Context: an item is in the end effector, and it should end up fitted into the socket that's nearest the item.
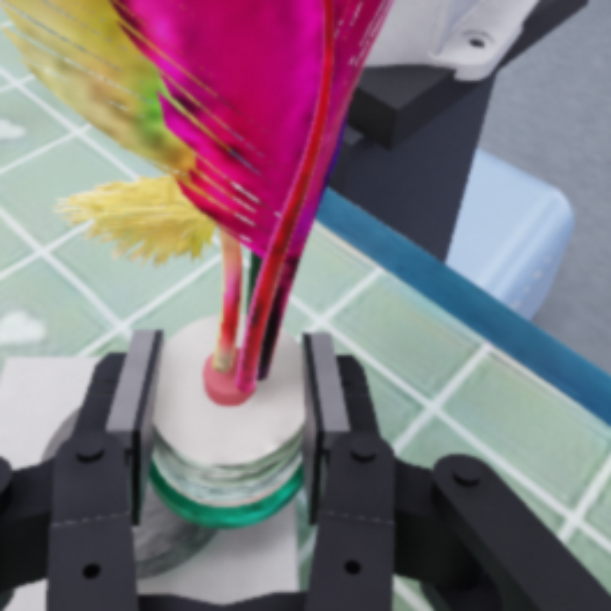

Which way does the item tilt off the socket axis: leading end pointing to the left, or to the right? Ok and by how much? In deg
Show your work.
Leading end at [230, 440]
50 mm back along its center line: [230, 314]
If it were straight, that would be at [234, 311]
The difference has a component of 5.1 px to the left
At about 4.86 px/mm, that's 5.1 / 4.86 = 1.0 mm
Its upper end leans asin(1.0 / 50) = 1° that way, so its leading end points to the right
So: Right, 1°
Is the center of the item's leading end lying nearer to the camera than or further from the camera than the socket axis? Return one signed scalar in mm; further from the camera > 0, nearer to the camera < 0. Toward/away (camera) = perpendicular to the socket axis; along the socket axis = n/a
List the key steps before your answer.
Leading end at [230, 440], socket at [139, 470]
Gap along the axis ≈ 17.1 mm
Pushed straight in, it lands at [229, 475]
Its miss has a component of 16.0 px nearer to the camera
Scale that way ≈ 3.83 px/mm
Offset = 16.0 / 3.83 = 4.2 mm
So: -4.2
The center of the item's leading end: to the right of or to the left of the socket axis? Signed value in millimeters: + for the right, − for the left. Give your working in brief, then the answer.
Leading end at [230, 440], socket at [139, 470]
Gap along the axis ≈ 17.1 mm
Pushed straight in, it lands at [229, 475]
Its miss has a component of 89.7 px to the right
Scale that way ≈ 3.97 px/mm
Offset = 89.7 / 3.97 = 22.6 mm
So: +22.6
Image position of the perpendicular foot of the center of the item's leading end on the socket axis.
[136, 434]
